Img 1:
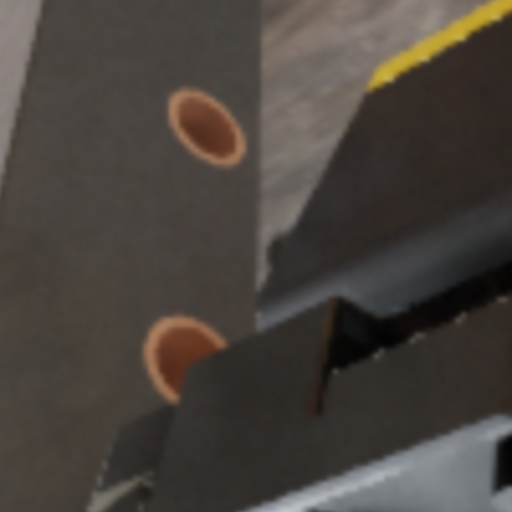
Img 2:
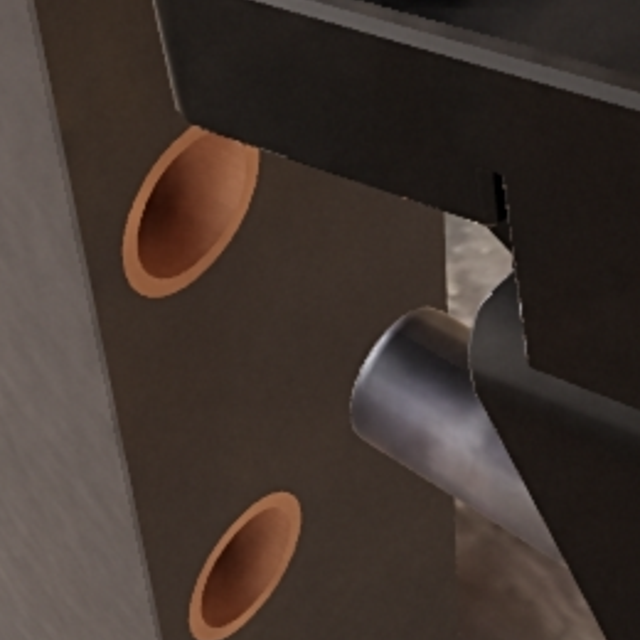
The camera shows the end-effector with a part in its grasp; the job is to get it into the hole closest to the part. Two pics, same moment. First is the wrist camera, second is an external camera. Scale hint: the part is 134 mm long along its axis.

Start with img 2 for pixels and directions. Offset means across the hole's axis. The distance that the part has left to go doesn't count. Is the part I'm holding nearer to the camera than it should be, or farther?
It's farther than it should be.
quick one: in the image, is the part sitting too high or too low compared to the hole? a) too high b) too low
b
